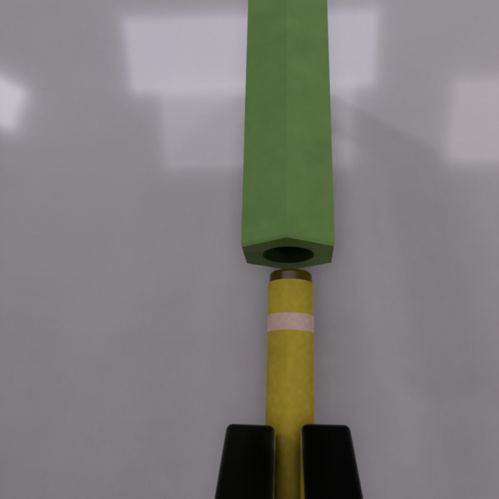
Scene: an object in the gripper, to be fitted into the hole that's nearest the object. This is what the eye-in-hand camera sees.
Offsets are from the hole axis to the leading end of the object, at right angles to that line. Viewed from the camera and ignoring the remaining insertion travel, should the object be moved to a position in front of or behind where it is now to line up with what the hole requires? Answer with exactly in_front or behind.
in_front

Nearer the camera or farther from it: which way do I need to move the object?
Nearer the camera.
